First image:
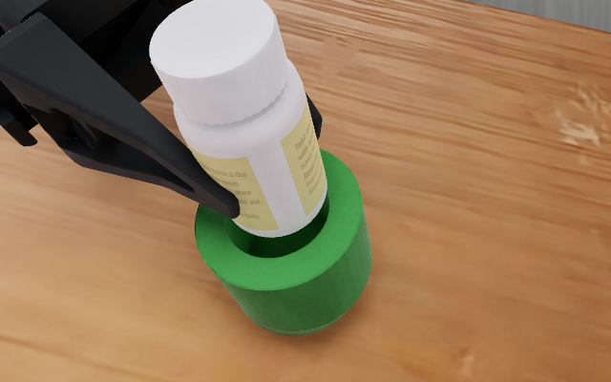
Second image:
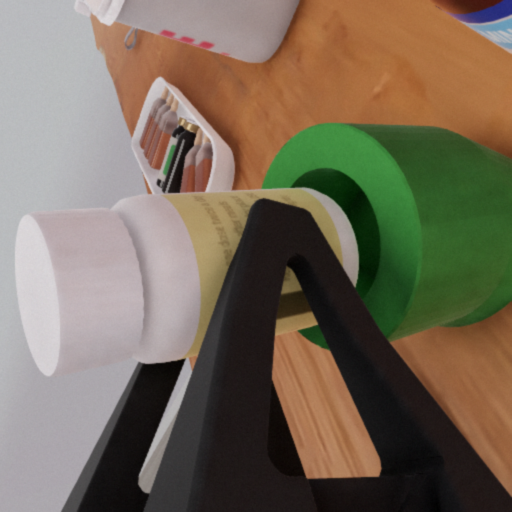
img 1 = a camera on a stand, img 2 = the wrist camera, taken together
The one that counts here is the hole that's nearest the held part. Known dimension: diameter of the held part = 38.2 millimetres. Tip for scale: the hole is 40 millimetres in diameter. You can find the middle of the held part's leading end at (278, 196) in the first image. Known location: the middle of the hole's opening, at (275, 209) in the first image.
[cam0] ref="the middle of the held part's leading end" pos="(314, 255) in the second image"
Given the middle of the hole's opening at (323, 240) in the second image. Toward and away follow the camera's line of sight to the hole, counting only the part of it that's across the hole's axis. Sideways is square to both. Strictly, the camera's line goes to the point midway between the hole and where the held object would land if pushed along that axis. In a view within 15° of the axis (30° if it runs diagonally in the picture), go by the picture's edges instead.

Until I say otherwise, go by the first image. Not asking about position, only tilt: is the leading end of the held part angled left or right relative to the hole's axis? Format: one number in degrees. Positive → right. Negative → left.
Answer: -1
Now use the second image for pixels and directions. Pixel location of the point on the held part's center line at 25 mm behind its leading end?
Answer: (240, 265)
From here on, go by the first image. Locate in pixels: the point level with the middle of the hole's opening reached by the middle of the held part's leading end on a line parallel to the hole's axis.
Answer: (279, 198)
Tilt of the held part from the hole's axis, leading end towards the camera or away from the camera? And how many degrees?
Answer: 1° away
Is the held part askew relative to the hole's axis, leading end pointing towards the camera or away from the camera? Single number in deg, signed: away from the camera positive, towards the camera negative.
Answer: 1
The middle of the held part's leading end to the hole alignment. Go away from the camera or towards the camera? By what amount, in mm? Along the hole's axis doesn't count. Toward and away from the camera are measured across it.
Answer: 4.0 mm towards
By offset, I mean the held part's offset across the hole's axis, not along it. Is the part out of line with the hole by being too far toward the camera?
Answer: No
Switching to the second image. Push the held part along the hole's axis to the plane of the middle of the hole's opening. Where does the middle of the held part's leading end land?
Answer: (317, 254)
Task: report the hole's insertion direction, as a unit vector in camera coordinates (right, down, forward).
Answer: [0.80, -0.12, 0.59]
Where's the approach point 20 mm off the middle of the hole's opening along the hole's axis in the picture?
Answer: (267, 249)
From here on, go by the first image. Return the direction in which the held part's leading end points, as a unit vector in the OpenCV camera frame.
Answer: [0.18, 0.55, 0.81]
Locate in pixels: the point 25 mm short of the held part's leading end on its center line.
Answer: (261, 154)
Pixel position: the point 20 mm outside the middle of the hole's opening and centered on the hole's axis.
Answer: (261, 177)
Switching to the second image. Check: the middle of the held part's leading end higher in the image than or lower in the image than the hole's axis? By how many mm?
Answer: 3.6 mm lower
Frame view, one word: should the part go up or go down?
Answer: up
